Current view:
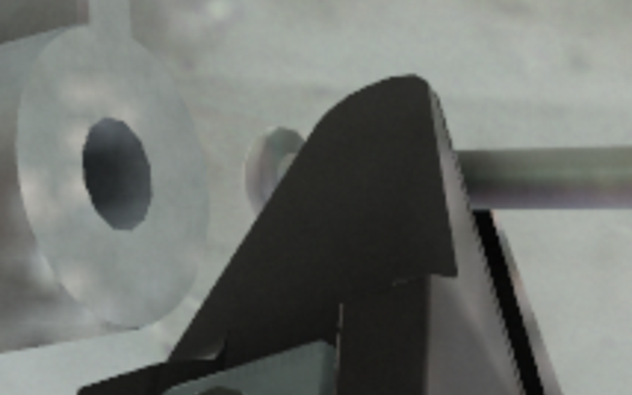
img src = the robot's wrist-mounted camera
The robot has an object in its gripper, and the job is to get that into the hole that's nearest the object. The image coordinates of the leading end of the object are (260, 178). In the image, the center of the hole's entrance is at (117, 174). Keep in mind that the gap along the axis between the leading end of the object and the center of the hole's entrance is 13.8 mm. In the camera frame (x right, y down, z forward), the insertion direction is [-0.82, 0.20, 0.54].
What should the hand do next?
Swing the object's rear end 7.8° toward the top of the picture and 10.2° to the far side, pivoting on its leading end. Move the object 2.4 mm toward the top of the picture and 2.9 mm to the far side. Then guide it straight in.
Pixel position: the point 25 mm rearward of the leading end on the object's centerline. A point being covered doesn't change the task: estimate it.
(566, 171)
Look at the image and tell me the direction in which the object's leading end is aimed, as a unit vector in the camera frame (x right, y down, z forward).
[-0.73, 0.05, 0.68]
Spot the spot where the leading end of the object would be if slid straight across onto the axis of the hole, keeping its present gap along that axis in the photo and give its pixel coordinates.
(275, 138)
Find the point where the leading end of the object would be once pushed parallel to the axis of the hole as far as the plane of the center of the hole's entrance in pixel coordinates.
(100, 212)
